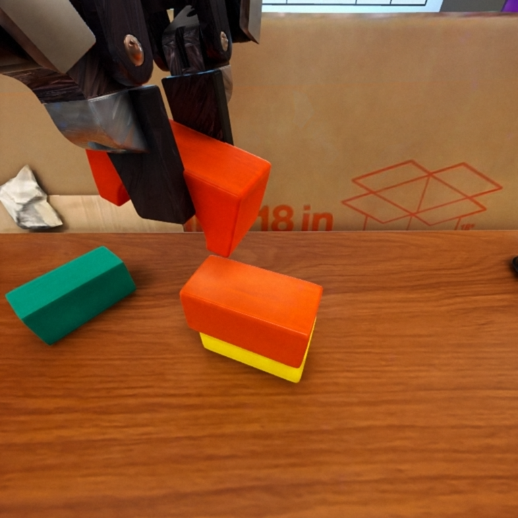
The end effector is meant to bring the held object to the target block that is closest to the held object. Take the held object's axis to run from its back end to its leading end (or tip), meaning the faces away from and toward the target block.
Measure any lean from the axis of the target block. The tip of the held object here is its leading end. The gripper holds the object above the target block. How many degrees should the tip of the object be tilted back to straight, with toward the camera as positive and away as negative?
+9°
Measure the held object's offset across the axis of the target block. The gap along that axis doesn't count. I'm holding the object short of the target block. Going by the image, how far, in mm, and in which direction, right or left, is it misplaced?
26 mm, left
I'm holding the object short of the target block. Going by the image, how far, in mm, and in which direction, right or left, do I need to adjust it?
26 mm, right
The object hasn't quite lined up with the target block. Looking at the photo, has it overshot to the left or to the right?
It has overshot to the left.
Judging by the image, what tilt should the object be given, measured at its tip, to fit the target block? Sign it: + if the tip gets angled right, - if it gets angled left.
11°
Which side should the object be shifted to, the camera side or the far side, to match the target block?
The camera side, 27 mm.
